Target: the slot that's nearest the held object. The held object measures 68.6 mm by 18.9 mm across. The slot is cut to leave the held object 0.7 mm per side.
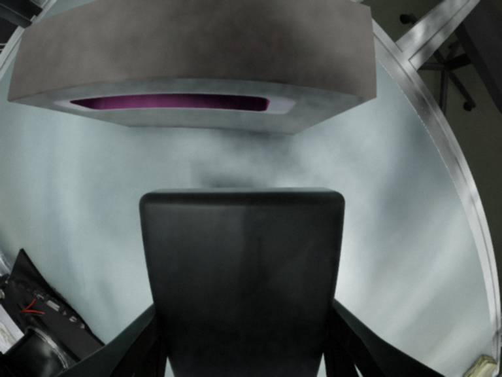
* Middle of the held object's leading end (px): (241, 189)
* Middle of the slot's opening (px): (161, 101)
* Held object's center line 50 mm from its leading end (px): (243, 313)
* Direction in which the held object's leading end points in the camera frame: [-0.01, -0.99, -0.13]
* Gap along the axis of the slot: 27.8 mm
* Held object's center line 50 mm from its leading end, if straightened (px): (233, 313)
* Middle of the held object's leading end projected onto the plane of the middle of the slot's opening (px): (247, 106)

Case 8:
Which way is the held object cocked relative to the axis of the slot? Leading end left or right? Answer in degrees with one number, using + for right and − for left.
-4.6

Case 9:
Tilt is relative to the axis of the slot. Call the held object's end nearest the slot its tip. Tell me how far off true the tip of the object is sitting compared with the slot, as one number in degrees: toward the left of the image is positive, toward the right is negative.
4.6°

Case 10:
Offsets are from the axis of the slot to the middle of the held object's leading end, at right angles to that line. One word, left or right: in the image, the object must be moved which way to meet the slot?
left

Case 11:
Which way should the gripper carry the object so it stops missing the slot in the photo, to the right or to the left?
It should carry it to the left.

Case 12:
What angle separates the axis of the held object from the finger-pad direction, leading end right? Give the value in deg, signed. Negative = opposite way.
-0.5
